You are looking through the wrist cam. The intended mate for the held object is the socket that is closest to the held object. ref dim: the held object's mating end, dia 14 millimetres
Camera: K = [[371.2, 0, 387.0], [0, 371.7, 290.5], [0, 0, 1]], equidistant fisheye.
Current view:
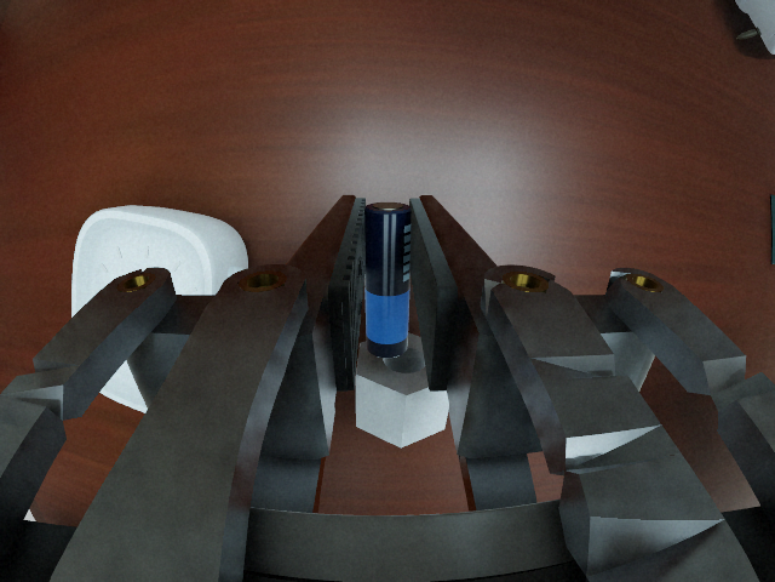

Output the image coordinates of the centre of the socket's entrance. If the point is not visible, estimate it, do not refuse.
(404, 359)

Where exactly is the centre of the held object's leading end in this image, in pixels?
(386, 350)

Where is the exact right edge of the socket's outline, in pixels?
(426, 360)

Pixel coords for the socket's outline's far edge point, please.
(405, 347)

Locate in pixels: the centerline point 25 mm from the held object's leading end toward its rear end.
(387, 284)

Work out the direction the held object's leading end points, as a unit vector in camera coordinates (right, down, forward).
[-0.01, 0.90, 0.43]

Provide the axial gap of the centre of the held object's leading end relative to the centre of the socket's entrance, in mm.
3.4 mm

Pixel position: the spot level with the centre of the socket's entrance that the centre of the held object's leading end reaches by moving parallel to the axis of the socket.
(386, 358)

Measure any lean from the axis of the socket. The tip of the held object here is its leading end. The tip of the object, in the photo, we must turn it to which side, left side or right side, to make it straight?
left

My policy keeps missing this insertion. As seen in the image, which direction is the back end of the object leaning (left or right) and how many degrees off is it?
Left, 2 degrees

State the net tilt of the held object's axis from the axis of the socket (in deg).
2 degrees
